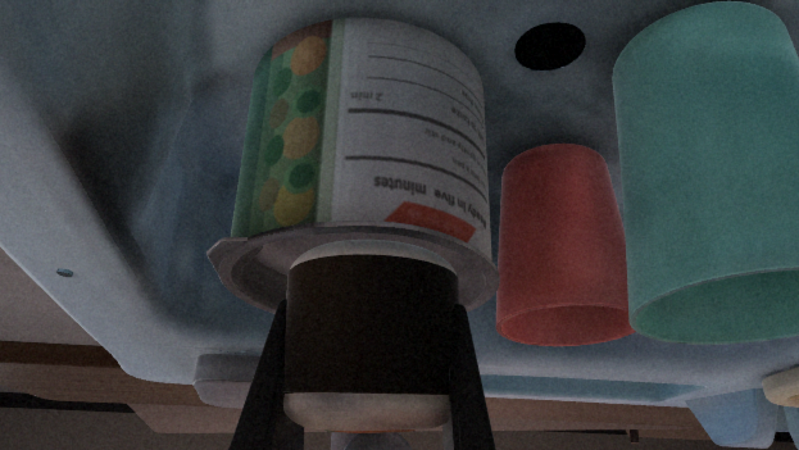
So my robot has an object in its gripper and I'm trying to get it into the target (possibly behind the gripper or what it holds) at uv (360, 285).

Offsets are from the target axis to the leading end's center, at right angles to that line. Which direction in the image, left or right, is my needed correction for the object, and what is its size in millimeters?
Left, 2.8 mm

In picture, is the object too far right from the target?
Yes

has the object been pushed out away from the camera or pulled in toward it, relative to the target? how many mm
pulled in toward the camera, 29.1 mm

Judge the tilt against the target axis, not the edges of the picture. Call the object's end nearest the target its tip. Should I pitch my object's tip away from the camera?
Yes.
